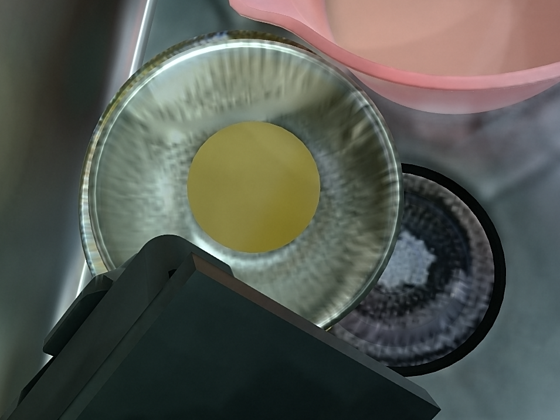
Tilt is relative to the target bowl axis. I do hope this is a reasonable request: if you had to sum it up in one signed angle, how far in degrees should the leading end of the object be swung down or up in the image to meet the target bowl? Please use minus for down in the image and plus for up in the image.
+7°
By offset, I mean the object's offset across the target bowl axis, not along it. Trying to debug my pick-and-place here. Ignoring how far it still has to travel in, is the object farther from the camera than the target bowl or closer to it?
Closer
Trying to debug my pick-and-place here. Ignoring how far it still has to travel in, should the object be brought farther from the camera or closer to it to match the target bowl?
Farther
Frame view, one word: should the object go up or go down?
up
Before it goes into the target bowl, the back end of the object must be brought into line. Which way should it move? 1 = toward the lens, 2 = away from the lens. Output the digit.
2
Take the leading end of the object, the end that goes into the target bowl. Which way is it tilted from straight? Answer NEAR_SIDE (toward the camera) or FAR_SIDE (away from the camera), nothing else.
FAR_SIDE
